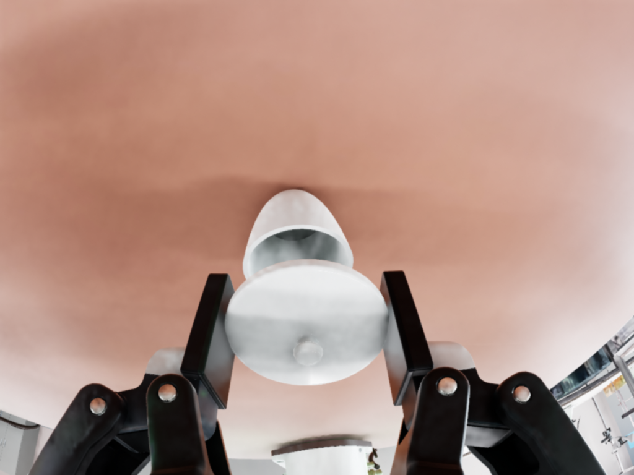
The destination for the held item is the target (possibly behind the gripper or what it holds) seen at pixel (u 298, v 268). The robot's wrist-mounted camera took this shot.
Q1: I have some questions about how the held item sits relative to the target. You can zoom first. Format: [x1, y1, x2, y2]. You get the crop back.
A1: [180, 90, 480, 390]
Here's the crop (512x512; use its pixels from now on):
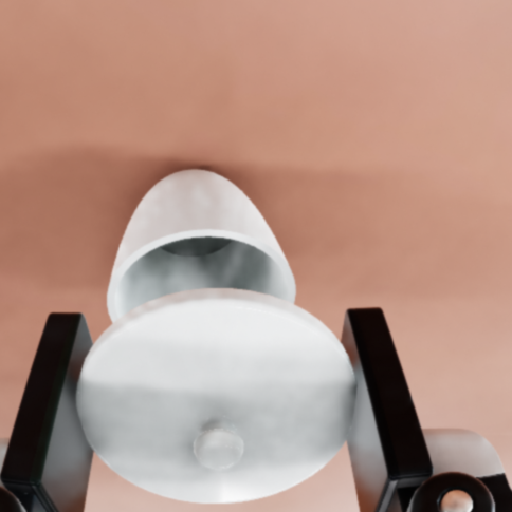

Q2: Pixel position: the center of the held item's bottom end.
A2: (217, 404)

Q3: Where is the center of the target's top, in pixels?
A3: (202, 304)

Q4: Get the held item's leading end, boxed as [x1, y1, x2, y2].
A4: [79, 286, 353, 488]

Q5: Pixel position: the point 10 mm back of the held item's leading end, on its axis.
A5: (218, 444)

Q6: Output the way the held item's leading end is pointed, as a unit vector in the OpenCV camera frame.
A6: [-0.04, -0.45, 0.89]

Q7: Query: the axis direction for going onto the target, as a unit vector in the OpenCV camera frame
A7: [-0.12, -0.65, 0.75]

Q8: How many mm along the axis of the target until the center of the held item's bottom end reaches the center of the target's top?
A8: 29.4 mm

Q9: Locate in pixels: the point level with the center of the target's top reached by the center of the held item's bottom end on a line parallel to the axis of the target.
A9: (204, 292)

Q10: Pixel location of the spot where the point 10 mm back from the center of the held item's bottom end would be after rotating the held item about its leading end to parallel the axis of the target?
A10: (223, 451)

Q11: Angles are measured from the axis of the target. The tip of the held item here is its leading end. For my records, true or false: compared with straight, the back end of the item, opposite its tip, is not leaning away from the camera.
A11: True

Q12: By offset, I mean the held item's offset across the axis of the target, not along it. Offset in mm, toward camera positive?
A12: 3.6 mm

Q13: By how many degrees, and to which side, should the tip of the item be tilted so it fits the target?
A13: 3.5° to the left

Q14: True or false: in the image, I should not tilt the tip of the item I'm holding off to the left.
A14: False

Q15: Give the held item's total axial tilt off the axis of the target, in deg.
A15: 14.9°
